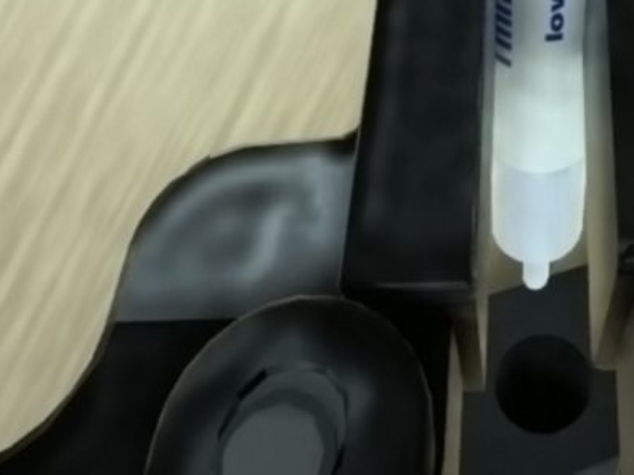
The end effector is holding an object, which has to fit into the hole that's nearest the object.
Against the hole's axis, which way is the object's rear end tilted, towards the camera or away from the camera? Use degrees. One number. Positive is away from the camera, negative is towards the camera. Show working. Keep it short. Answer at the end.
If it were straight, the object would be seen about 33° from end-on
It's seen about 34° from end-on
Its rear end leans 34 - 33 = 1° away from the camera, so its leading end points towards the camera
So: 1
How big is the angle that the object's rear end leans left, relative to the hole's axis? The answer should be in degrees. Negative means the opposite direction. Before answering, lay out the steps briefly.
Leading end at (535, 283)
30 mm back along its center line: (541, 92)
If it were straight, that would be at (544, 97)
The difference has a component of 3.8 px left
At about 10.43 px/mm, that's 3.8 / 10.43 = 0.4 mm
Its rear end leans asin(0.4 / 30) = 1° that way, so its leading end points right
So: 1
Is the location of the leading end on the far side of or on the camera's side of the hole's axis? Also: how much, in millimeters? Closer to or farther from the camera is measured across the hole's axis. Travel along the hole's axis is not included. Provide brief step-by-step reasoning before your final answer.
Leading end at (535, 283), hole at (543, 381)
Gap along the axis ≈ 25.5 mm
Pushed straight in, it lands at (529, 401)
Its miss has a component of 20.6 px towards the camera
Scale that way ≈ 7.95 px/mm
Offset = 20.6 / 7.95 = 2.6 mm
So: Camera's side, 2.6 mm
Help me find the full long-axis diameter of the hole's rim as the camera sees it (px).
100 px
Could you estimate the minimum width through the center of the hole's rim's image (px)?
96 px
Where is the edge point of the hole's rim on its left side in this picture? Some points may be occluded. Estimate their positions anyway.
(494, 379)
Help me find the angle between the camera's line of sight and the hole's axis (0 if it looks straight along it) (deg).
28°
